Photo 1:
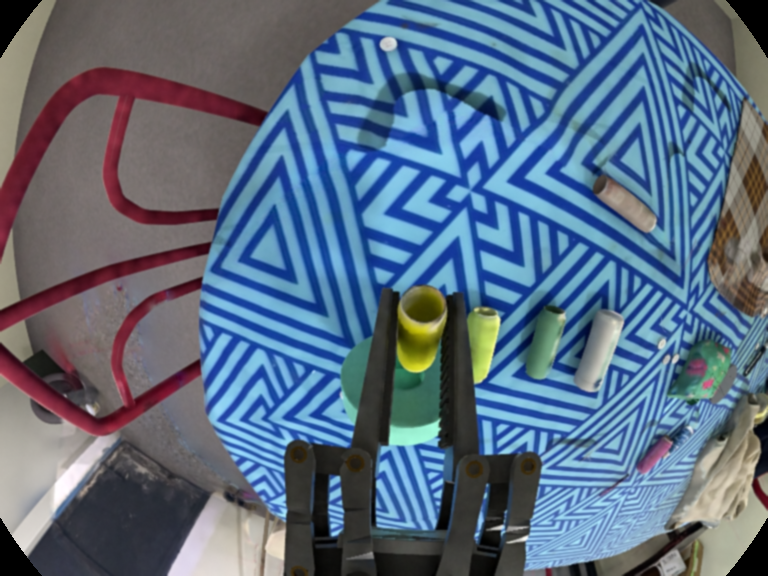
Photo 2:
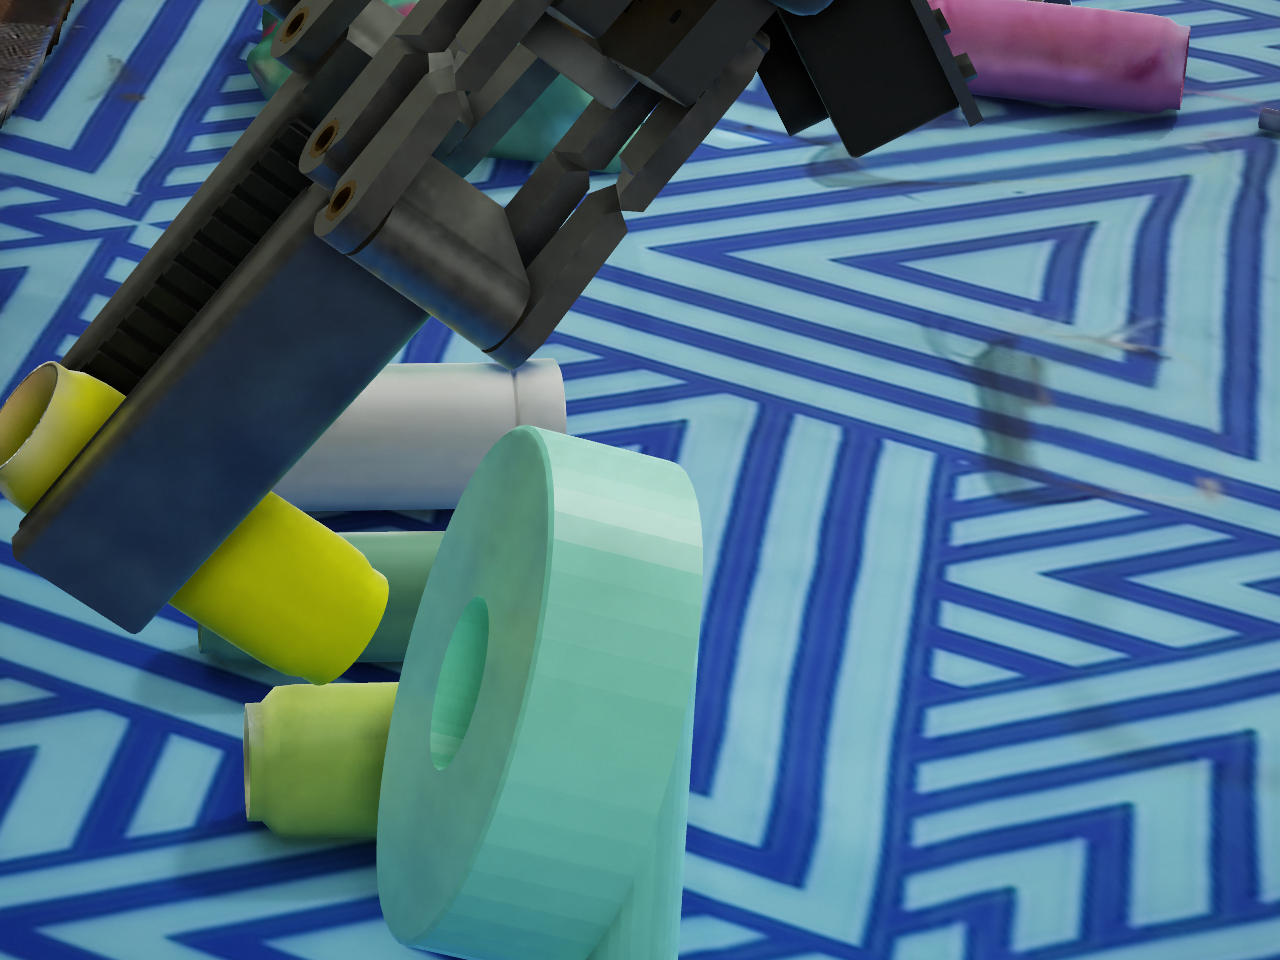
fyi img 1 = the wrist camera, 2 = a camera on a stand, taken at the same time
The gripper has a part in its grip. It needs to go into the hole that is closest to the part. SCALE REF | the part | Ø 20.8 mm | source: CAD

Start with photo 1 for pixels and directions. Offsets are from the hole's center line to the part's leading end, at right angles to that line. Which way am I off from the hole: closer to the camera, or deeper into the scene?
Closer to the camera.

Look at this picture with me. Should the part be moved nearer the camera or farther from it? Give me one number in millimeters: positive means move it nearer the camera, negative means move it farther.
-0.9 mm

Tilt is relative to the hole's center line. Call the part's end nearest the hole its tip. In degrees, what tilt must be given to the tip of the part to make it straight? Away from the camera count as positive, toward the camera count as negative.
-21.0°

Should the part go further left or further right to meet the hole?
left
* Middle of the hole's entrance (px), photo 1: (403,373)
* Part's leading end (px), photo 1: (415,356)
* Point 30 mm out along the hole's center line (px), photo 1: (407,337)
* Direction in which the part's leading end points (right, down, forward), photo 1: [0.04, 0.56, 0.82]
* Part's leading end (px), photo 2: (347,629)
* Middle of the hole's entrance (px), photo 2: (459,682)
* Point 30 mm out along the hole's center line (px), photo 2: (254,634)
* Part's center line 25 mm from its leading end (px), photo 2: (207,539)
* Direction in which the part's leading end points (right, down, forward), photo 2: [0.75, 0.51, 0.41]
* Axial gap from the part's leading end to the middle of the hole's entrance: 16.4 mm
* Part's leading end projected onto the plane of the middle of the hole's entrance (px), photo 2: (457,655)
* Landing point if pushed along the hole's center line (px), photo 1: (412,375)
